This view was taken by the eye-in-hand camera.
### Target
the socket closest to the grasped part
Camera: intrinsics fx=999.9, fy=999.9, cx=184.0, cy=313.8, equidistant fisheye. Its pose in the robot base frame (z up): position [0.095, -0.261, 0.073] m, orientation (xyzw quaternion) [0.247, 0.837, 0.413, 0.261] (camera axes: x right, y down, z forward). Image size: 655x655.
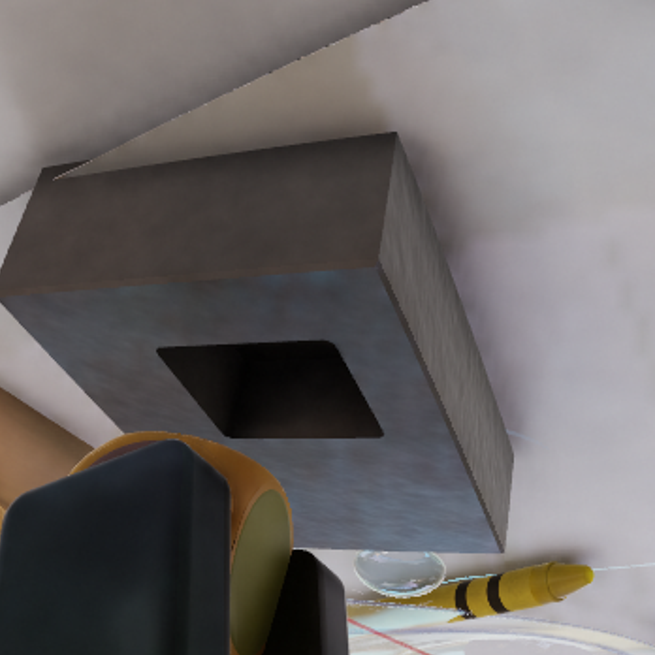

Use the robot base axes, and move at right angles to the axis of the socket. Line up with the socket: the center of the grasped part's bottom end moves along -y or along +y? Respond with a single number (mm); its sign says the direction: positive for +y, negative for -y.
7.4

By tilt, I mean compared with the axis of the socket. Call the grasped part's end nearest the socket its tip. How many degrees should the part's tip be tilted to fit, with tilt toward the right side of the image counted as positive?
-4°

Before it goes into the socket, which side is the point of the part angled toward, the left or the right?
It's angled toward the right.

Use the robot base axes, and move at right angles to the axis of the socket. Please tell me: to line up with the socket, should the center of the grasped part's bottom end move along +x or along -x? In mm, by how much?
1.0 mm -x

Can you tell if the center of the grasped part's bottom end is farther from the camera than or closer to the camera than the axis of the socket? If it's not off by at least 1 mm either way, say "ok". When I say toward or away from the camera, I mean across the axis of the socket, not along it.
Closer

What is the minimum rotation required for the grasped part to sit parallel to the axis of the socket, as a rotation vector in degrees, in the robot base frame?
[-2, -3, 0]

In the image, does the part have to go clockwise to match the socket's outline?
No.

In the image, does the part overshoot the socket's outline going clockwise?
Yes.

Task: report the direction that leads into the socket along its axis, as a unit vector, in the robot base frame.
[0.00, 0.00, -1.00]

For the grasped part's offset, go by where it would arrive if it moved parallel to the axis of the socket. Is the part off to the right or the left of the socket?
It's off to the left.

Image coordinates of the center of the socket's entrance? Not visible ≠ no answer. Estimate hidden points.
(273, 394)

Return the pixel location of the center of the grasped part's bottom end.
(199, 474)

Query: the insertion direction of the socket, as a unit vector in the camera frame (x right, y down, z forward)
[0.23, -0.82, 0.52]

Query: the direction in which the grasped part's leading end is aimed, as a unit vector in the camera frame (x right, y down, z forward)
[0.29, -0.81, 0.52]

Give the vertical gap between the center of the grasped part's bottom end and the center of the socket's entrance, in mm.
13.7

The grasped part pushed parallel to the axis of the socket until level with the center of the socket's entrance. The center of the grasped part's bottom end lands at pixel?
(227, 363)
